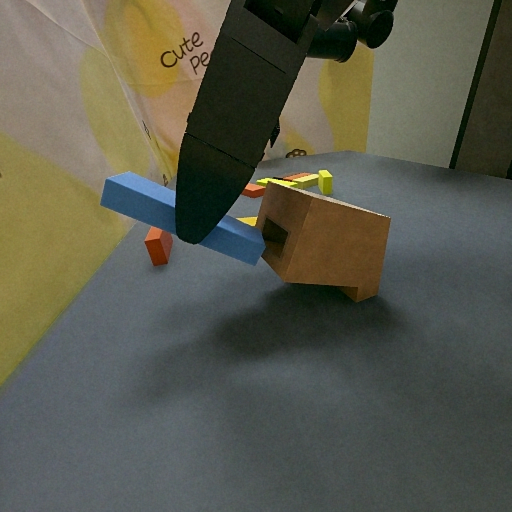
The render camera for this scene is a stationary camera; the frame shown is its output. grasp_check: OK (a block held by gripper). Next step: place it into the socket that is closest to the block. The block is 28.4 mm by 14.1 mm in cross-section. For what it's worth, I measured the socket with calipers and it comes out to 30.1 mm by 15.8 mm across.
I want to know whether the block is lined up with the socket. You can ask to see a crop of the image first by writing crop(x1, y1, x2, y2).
crop(60, 100, 330, 370)
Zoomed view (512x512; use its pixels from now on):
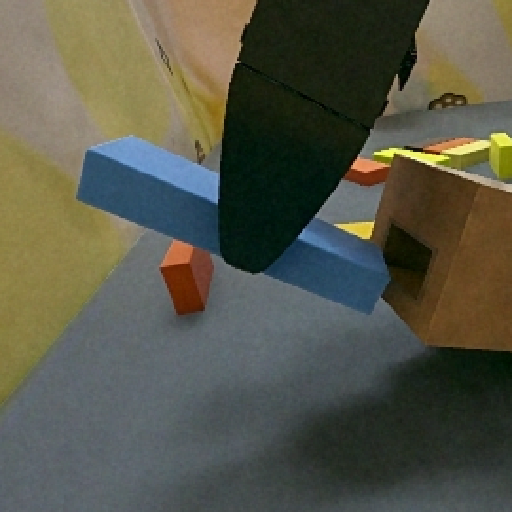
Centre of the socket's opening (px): x=403, y=258
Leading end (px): x=375, y=278
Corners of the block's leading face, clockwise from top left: x=380, y=245, x=391, y=277, x=370, y=317, x=362, y=279
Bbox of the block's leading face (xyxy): [362, 245, 391, 317]
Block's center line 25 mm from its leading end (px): x=303, y=248
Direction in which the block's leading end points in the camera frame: [0.89, 0.36, 0.27]
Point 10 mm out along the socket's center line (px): x=375, y=254
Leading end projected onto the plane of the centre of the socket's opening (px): x=392, y=280

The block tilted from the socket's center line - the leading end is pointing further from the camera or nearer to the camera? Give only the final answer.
Nearer

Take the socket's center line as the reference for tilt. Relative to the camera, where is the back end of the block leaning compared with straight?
Away from the camera

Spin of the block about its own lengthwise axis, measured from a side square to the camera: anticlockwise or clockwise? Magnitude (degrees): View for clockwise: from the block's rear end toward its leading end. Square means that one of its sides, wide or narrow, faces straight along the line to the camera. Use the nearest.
19° clockwise

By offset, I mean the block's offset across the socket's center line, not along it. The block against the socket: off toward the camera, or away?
away

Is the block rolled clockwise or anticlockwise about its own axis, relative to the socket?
Clockwise

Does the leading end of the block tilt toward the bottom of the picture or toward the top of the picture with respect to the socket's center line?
Down

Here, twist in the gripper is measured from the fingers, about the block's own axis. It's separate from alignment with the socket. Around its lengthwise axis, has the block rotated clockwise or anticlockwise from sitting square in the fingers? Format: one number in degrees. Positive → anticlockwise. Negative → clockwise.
-1
